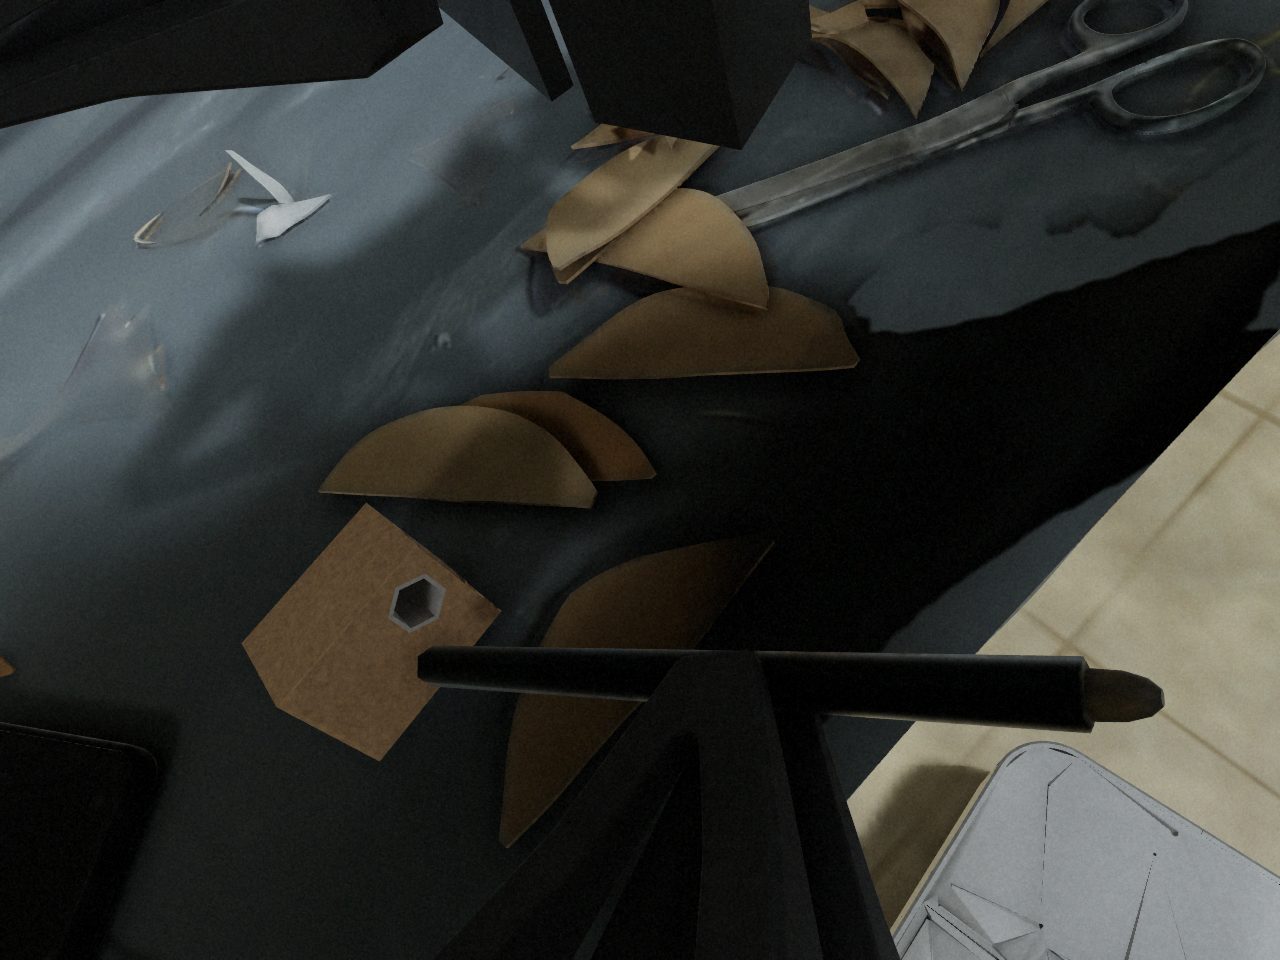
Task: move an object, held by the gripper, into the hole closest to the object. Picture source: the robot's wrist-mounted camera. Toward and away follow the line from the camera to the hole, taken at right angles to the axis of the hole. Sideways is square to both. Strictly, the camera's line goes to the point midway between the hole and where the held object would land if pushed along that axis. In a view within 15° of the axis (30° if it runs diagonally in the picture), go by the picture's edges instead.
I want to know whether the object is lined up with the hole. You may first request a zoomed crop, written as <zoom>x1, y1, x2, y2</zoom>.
<zoom>310, 490, 610, 790</zoom>
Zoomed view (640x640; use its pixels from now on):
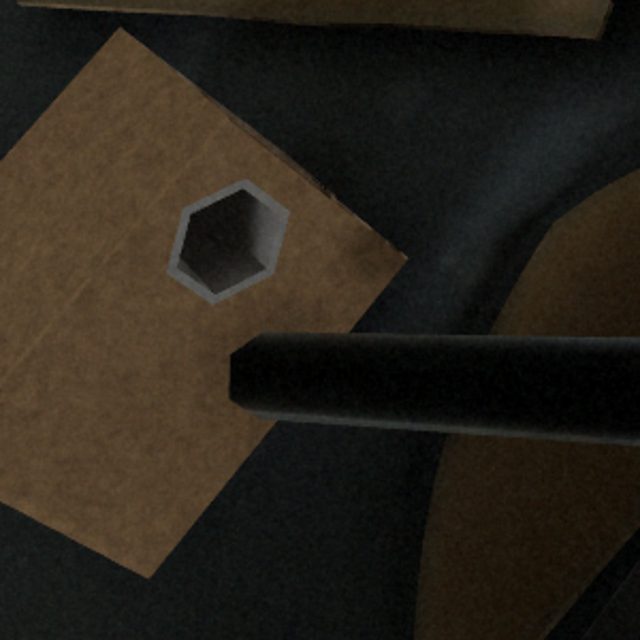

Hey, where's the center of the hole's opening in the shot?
[229, 241]

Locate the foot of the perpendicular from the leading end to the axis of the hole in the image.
[273, 284]

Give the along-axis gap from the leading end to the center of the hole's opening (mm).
11.8

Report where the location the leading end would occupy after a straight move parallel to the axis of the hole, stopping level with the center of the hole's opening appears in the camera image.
[214, 328]

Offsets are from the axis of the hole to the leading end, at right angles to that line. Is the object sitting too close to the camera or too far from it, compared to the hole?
Too far

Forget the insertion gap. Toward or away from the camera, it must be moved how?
Toward the camera

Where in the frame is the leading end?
[257, 375]

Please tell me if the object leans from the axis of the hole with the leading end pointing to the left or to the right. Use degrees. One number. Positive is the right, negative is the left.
-23

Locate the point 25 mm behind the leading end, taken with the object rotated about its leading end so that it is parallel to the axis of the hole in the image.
[362, 489]

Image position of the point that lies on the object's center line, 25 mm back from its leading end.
[409, 381]

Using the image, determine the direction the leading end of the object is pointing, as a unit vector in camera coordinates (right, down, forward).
[-0.75, 0.12, 0.65]

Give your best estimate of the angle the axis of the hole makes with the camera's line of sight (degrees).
33

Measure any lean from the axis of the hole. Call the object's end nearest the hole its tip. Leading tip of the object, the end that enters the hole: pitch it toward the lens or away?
Toward the lens

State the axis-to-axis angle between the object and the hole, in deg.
25
